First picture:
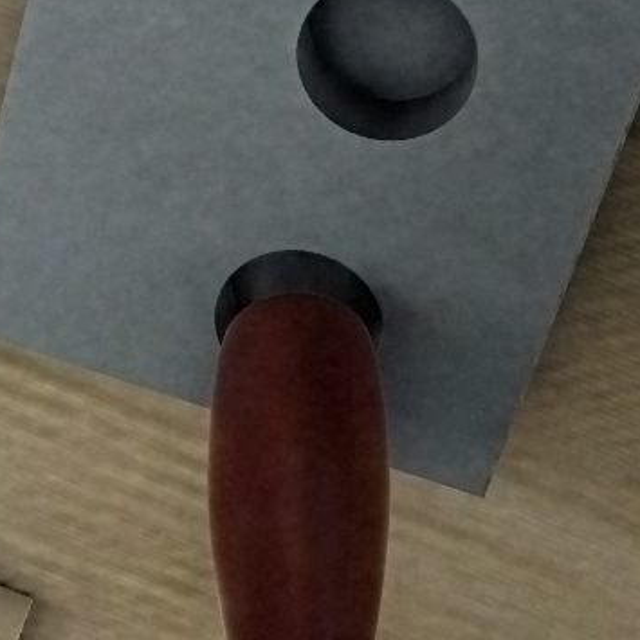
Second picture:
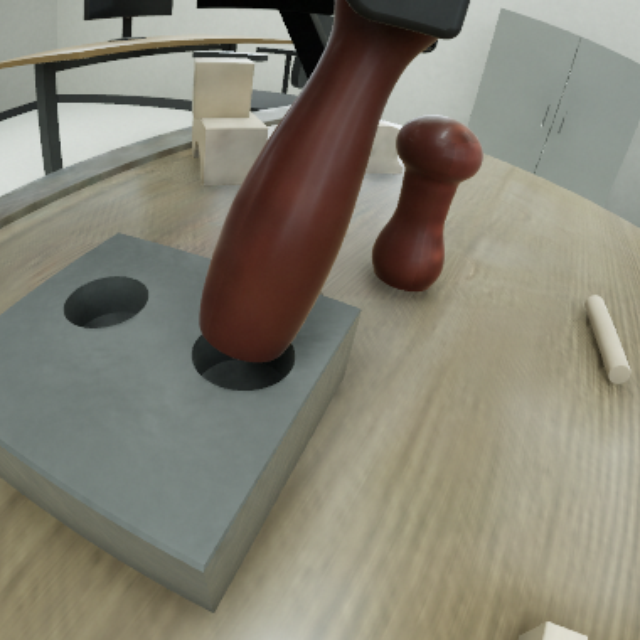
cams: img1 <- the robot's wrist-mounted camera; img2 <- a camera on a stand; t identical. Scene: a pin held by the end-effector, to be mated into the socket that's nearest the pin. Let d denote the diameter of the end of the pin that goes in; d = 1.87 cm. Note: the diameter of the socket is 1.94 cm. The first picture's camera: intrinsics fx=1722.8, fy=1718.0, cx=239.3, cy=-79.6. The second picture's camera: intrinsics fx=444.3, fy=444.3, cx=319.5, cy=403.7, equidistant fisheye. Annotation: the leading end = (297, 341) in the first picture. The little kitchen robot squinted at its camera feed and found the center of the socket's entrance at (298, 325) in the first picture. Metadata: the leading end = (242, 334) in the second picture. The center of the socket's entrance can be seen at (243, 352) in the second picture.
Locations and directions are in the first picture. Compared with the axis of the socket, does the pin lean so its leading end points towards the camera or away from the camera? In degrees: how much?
towards, 13°
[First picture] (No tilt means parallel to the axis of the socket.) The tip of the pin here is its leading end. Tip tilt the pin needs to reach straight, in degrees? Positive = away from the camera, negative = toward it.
+13°
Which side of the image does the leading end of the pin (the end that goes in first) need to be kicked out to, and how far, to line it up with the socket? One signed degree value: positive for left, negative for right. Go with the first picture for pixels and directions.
-10°
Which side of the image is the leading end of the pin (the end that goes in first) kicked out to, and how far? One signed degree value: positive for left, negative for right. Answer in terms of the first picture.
10°
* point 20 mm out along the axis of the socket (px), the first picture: (274, 430)
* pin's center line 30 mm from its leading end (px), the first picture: (299, 574)
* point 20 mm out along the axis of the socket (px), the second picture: (248, 259)
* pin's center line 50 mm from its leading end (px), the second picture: (362, 62)
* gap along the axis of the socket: 4 mm
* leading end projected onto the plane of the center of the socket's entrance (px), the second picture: (241, 351)
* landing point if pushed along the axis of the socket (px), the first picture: (301, 321)
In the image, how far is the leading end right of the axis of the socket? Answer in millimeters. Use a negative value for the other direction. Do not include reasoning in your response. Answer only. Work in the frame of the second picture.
0
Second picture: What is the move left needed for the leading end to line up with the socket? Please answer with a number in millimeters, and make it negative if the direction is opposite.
0
